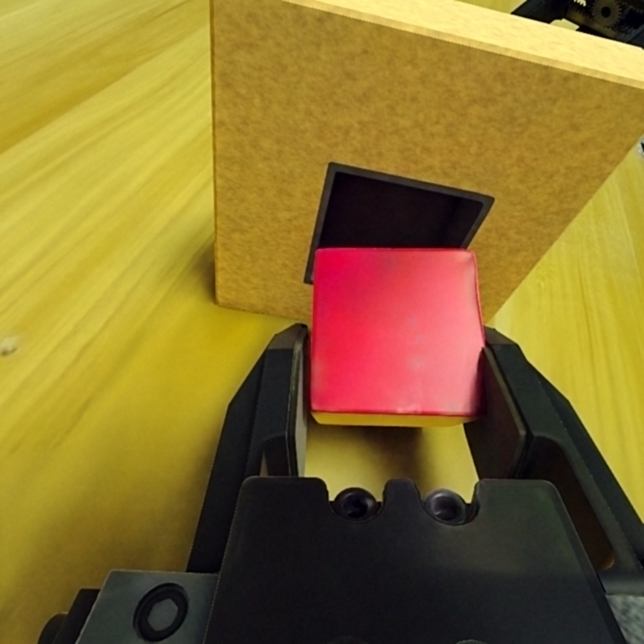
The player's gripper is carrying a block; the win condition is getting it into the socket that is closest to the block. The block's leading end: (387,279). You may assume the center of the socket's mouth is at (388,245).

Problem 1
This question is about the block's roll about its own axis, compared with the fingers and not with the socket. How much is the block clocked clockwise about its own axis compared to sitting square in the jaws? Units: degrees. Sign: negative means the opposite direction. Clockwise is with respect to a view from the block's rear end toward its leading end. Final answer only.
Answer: 2
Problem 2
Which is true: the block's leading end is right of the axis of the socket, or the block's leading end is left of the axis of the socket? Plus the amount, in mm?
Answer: 0.7 mm left
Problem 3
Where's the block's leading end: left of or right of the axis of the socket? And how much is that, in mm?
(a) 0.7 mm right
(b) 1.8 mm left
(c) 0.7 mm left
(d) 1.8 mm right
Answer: c
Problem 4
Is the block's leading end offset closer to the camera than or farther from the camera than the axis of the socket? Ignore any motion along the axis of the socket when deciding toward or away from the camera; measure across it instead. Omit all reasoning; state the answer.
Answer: Farther
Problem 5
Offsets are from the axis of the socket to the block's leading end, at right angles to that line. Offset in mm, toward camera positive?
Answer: -3.7 mm
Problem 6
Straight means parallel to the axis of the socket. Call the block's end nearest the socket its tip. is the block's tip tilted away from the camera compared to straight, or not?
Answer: no
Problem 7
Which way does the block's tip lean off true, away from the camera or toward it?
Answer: Toward
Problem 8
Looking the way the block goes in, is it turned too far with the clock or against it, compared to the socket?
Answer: Against it
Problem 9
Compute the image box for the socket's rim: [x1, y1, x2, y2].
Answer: [309, 170, 487, 301]
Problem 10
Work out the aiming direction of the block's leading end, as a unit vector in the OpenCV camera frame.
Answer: [0.03, -0.96, 0.29]
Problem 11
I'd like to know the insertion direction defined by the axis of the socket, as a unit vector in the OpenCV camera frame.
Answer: [0.08, -0.79, 0.61]
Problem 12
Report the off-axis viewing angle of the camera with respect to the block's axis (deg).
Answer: 68
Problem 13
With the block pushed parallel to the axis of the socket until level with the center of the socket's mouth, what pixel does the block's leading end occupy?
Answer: (386,255)
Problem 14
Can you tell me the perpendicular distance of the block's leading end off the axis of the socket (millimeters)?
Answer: 3.8
